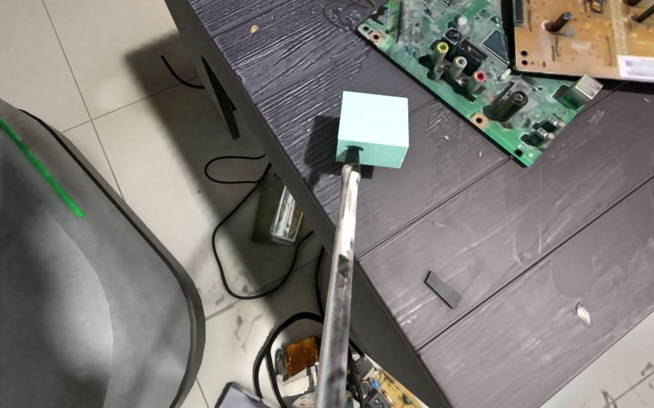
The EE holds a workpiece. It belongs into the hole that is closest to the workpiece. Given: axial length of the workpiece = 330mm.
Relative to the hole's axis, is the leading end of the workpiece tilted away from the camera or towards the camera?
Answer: away
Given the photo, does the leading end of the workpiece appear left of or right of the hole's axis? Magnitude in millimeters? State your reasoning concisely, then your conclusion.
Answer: Leading end at (353, 149), hole at (354, 148)
Gap along the axis ≈ 0.9 mm
Pushed straight in, it lands at (353, 148)
Its miss has a component of 1.1 px left
Scale that way ≈ 1.94 px/mm
Offset = 1.1 / 1.94 = 0.6 mm
So: 0.6 mm left
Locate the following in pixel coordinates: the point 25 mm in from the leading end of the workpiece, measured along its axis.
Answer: (350, 175)
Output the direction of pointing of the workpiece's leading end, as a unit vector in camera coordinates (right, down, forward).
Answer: [0.11, -0.61, 0.79]
